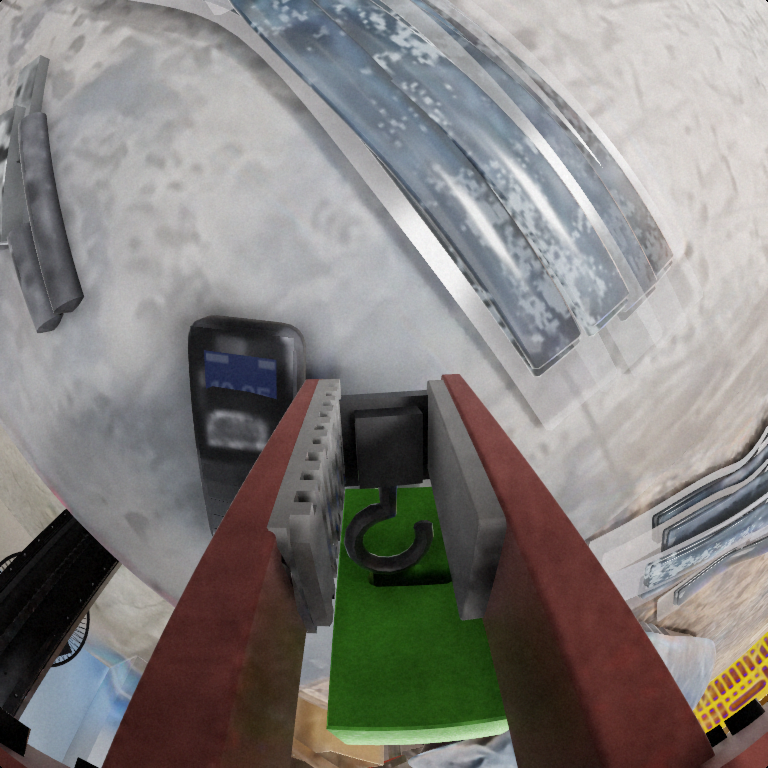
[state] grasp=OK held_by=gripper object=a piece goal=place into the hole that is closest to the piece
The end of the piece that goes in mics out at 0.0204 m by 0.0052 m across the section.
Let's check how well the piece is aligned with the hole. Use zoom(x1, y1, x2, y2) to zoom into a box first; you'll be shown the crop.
zoom(240, 320, 560, 640)
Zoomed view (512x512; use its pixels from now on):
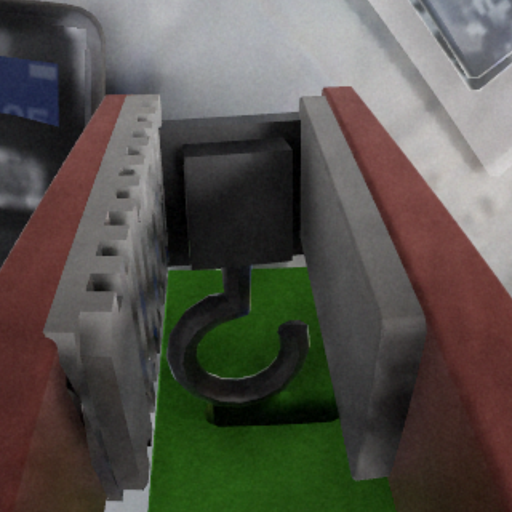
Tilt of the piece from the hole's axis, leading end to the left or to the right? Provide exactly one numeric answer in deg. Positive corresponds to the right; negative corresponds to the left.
+1
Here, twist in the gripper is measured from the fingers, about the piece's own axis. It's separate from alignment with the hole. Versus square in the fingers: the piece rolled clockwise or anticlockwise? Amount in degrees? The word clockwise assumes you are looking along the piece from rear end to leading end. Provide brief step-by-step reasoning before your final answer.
Across its leading end, its midline runs from [207, 407] to [274, 399]
Square in the fingers, that would run from [206, 404] to [274, 401]
So it's rolled about 6° anticlockwise
Final answer: 6 deg anticlockwise
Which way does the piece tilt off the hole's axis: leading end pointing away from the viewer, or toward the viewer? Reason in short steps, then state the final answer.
Leading end at [240, 403]
30 mm back along its center line: [234, 224]
If it were straight, that would be at [238, 265]
The difference has a component of 49.0 px away from the viewer
At about 5.72 px/mm, that's 49.0 / 5.72 = 8.6 mm
Its rear end leans asin(8.6 / 30) = 17° that way, so its leading end points toward the viewer
Final answer: Toward
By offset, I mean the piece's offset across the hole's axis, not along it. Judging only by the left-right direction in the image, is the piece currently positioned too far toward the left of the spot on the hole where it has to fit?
Yes
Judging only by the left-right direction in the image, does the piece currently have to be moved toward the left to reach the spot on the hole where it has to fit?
No
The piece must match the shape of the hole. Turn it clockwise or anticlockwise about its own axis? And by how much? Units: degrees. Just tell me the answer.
7 deg clockwise
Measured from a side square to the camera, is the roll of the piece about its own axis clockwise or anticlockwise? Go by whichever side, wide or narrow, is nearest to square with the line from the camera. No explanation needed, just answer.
Anticlockwise
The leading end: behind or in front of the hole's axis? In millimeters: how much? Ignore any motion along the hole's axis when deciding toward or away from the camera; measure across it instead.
0.3 mm in front
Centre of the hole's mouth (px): [274, 408]
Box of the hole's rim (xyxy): [205, 389, 344, 426]
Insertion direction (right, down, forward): [0.02, 0.87, 0.50]
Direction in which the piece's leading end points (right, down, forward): [0.03, 0.97, 0.23]
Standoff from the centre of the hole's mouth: 1.7 mm
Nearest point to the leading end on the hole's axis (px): [274, 402]
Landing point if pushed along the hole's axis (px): [240, 409]
